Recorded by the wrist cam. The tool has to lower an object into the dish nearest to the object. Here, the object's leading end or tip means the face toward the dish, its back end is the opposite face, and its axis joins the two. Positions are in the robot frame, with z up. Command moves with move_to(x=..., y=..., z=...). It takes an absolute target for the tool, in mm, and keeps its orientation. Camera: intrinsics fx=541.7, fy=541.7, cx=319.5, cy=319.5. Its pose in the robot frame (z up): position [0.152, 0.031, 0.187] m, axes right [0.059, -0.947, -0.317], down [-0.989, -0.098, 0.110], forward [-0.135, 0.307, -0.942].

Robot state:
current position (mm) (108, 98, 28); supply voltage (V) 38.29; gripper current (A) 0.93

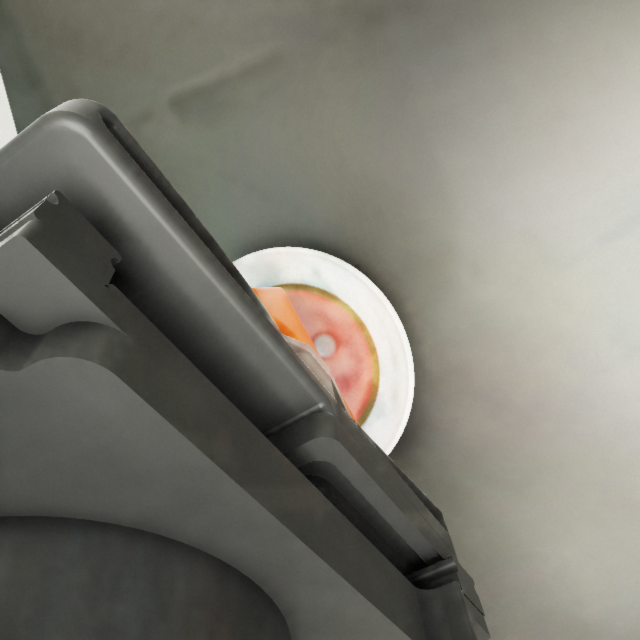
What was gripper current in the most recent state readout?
0.93 A
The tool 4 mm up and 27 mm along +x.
move_to(x=135, y=98, z=32)
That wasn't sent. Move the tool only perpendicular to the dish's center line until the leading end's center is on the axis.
move_to(x=111, y=100, z=28)
